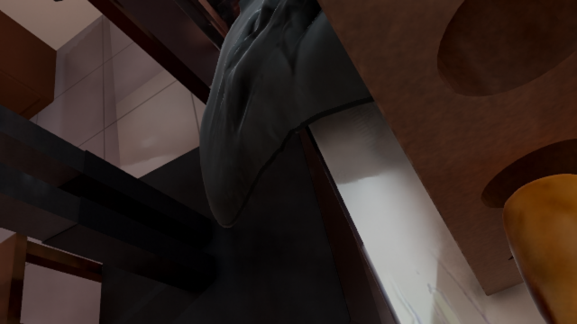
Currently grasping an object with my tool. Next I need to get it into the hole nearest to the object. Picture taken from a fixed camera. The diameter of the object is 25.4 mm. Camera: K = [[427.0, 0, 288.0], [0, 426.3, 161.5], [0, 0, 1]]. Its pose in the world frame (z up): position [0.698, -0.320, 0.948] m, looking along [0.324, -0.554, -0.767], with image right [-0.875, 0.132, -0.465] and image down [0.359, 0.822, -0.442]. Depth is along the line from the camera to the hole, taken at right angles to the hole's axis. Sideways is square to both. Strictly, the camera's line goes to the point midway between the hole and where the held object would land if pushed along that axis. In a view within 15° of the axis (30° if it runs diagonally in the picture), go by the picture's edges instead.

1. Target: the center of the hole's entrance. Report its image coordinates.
(536, 176)
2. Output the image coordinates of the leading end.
(544, 185)
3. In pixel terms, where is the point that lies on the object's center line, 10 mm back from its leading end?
(559, 220)
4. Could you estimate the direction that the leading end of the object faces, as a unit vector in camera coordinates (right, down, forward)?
[-0.06, -0.84, 0.53]
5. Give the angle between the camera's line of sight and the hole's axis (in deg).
68
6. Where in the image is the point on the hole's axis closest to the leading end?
(544, 188)
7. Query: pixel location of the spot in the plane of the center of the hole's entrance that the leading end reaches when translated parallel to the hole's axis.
(535, 173)
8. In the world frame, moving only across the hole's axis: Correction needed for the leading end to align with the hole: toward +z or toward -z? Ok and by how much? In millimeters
2.4 mm -z
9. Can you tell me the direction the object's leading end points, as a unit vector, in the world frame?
[-0.08, -1.00, 0.00]
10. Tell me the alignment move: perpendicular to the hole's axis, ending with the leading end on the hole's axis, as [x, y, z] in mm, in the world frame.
[-0.2, 0.0, -2.4]
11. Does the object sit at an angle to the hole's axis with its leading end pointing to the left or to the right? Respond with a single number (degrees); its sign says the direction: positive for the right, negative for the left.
+11
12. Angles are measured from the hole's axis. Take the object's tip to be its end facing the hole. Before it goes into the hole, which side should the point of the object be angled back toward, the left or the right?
It should be angled back toward the left.
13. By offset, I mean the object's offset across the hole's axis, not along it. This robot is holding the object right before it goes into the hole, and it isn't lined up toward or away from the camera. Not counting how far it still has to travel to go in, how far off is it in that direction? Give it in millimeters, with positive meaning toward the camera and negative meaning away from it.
+2.4 mm
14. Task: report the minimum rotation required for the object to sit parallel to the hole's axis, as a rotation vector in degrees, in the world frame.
[0, 0, 11]
